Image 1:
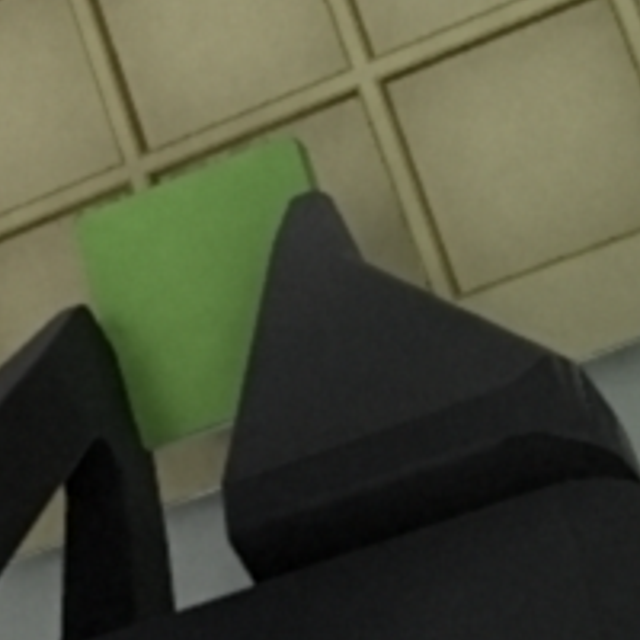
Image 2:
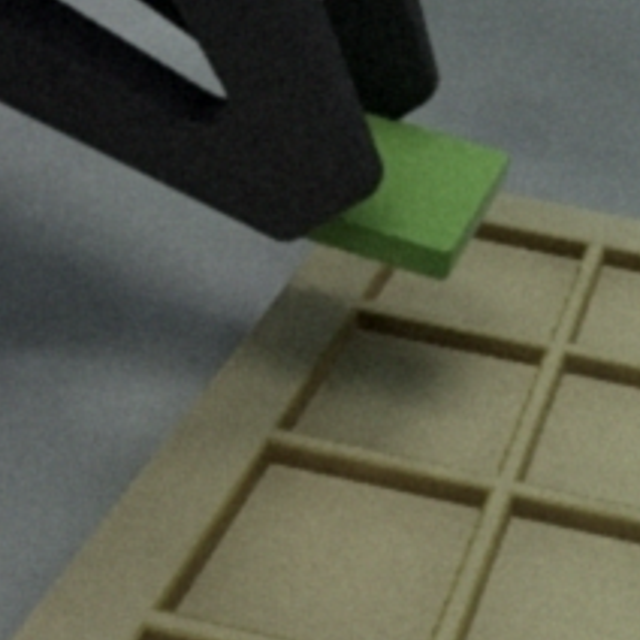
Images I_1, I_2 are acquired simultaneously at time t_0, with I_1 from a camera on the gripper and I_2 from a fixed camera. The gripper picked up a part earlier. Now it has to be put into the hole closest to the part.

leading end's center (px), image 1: [226, 297]
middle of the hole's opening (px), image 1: [286, 237]
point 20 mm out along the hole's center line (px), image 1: [231, 226]
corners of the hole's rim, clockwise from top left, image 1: [147, 174], [356, 88], [433, 304], [218, 384]
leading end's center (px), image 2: [373, 197]
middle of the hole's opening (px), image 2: [421, 385]
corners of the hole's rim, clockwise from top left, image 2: [356, 308], [546, 348], [495, 474], [278, 426]
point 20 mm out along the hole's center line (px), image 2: [427, 244]
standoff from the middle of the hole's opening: 23.5 mm
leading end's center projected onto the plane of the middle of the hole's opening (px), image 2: [370, 364]
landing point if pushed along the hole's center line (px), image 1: [292, 302]
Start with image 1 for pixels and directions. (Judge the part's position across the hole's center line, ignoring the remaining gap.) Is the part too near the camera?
Yes
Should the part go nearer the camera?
No
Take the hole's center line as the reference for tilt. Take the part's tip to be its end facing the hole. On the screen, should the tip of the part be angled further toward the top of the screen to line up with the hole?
Yes
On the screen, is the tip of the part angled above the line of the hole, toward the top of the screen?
No
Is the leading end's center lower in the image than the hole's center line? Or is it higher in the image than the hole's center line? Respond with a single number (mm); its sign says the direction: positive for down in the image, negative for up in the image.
7.2
